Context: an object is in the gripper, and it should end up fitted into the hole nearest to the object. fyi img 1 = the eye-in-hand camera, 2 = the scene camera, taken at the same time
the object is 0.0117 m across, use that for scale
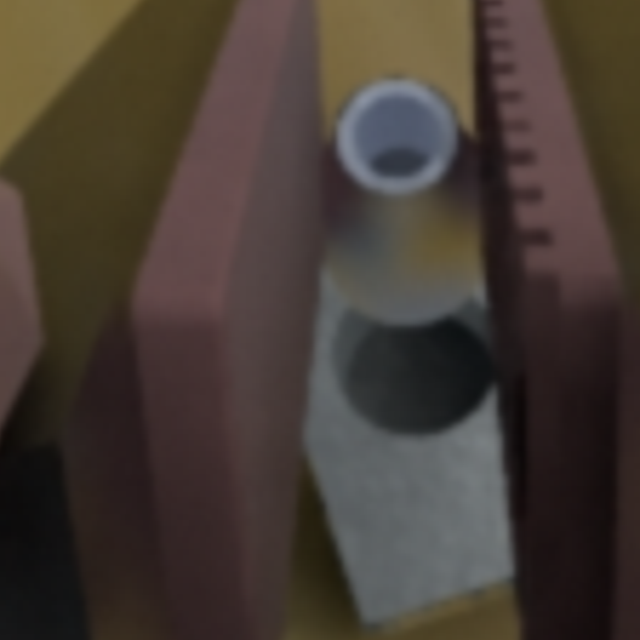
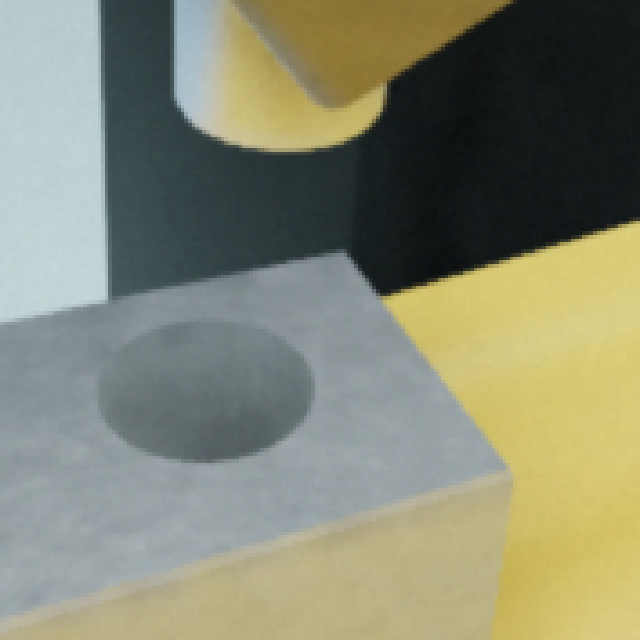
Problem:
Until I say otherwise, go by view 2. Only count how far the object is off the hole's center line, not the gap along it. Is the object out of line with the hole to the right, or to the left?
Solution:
right
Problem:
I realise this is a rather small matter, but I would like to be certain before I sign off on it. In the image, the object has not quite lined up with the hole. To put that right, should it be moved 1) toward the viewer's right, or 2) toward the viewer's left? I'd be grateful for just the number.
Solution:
2
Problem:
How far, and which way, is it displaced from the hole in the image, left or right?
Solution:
3.9 mm right
